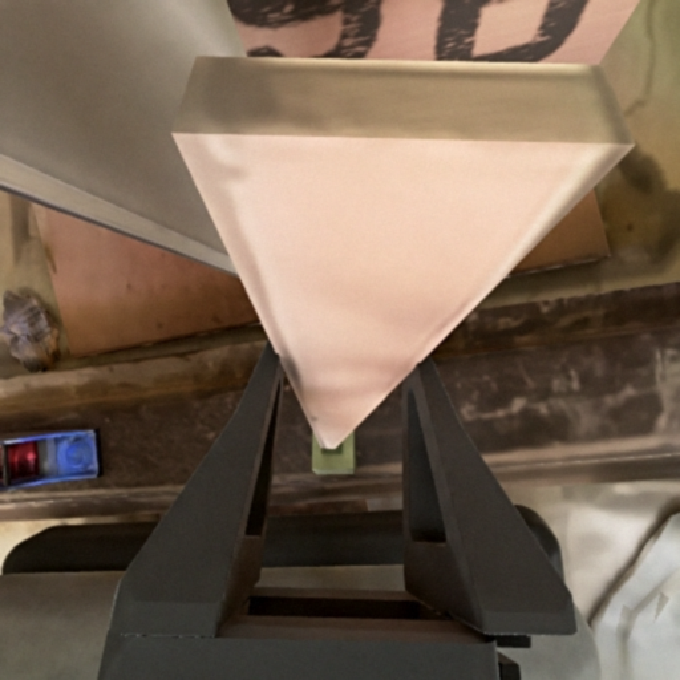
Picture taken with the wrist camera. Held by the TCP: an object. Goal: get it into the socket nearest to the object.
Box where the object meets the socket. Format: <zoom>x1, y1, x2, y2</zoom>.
<zoom>260, 370, 400, 510</zoom>
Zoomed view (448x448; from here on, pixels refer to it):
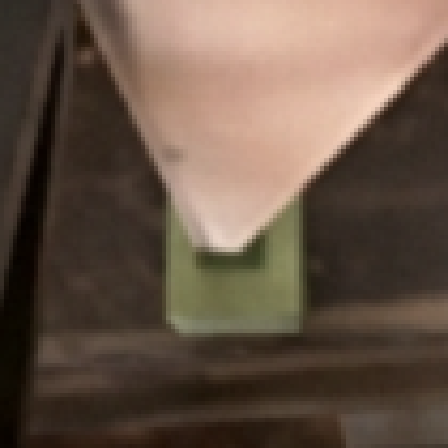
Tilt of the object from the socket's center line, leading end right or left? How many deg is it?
left, 5 degrees
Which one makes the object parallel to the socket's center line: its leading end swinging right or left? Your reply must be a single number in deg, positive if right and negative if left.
+5
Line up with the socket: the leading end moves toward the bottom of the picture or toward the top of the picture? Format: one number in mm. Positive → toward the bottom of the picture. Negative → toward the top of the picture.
0
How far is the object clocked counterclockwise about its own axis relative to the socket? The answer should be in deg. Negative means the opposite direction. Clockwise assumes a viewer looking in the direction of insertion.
-3
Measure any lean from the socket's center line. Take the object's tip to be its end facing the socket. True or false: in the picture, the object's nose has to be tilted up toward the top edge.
True
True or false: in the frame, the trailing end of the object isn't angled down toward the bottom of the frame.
True
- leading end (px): (219, 204)
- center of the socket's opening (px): (229, 225)
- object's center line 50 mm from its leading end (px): (232, 136)
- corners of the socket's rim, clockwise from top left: (196, 183), (262, 182), (263, 268), (195, 269)
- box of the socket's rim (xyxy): [195, 182, 263, 269]
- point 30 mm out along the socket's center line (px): (223, 200)
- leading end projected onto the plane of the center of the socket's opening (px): (226, 226)
